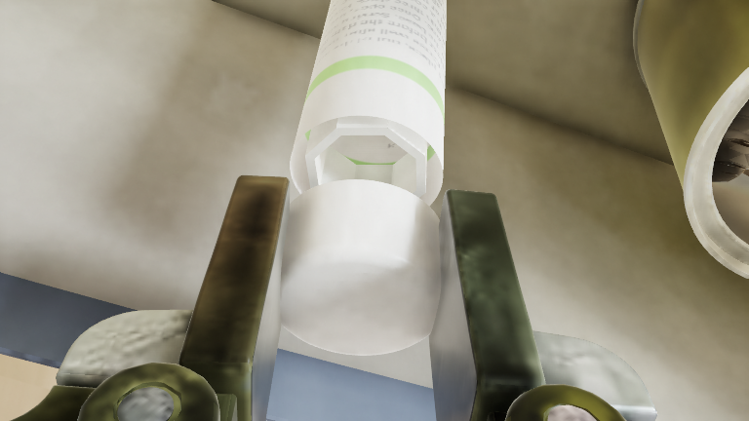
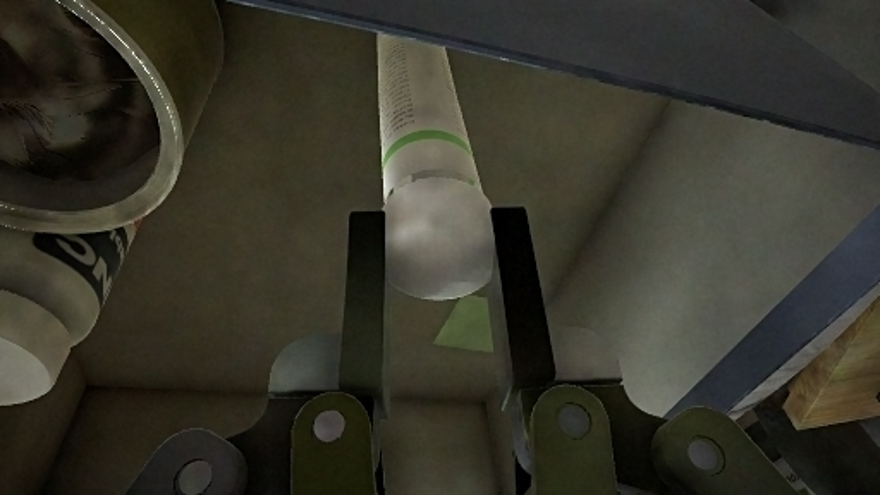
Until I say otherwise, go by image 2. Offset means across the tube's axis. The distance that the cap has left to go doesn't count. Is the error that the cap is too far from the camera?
No
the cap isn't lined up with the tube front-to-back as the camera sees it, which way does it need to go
back, away from the camera
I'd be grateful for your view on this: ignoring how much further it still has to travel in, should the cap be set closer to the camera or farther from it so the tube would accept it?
farther
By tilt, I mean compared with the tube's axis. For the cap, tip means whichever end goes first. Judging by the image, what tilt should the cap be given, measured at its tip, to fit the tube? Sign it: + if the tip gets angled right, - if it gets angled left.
-2°
